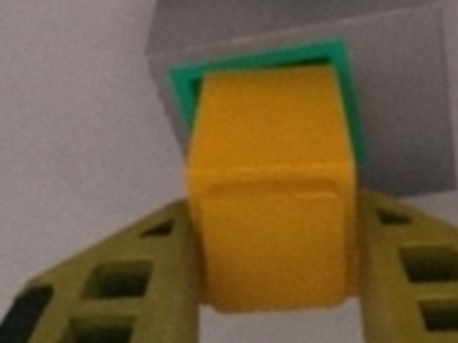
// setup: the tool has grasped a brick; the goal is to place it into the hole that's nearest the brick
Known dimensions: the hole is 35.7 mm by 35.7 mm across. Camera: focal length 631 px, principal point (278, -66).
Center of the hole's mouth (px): (272, 119)
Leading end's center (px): (273, 124)
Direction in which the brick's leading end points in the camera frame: [-0.01, -0.28, 0.96]
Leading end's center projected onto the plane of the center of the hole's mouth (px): (273, 114)
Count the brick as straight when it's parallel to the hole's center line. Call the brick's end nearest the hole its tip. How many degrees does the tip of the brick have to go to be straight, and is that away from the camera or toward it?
12°, toward the camera
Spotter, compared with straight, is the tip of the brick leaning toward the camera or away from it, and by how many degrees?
Away from the camera, 12°
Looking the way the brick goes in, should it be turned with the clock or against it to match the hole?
Against it
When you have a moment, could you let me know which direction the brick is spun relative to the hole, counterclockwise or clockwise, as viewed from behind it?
Clockwise
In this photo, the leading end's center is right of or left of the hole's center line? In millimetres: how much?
0 mm
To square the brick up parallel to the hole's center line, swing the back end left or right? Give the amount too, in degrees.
Right, 1 degree
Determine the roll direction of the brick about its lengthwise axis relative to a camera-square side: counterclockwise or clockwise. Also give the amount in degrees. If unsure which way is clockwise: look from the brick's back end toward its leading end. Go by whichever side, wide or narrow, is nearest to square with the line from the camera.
Counterclockwise, 3 degrees
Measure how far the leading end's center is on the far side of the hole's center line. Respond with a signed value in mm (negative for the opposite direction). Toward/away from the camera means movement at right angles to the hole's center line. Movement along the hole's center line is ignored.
-2
